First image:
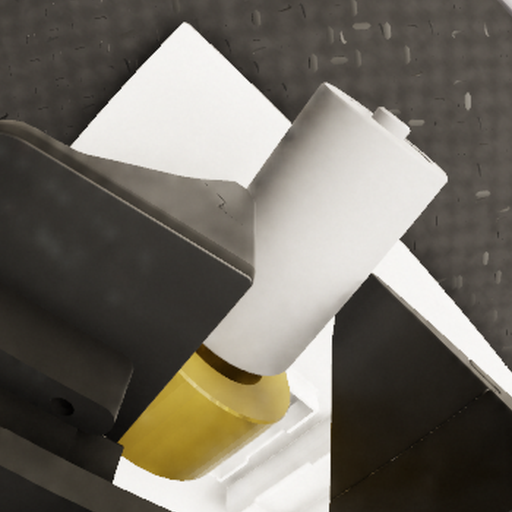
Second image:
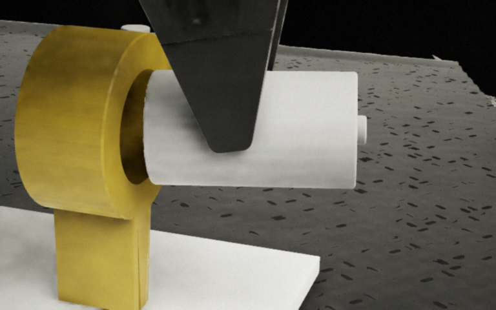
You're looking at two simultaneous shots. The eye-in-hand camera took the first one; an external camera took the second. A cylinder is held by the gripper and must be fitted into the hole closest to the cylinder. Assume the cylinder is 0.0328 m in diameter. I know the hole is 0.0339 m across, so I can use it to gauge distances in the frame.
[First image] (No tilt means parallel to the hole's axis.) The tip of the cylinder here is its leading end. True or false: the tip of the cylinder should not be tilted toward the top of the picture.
False
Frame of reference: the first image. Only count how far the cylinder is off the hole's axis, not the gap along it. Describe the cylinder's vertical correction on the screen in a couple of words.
Move it up
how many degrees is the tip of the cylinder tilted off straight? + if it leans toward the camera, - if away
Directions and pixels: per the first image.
-6.8°
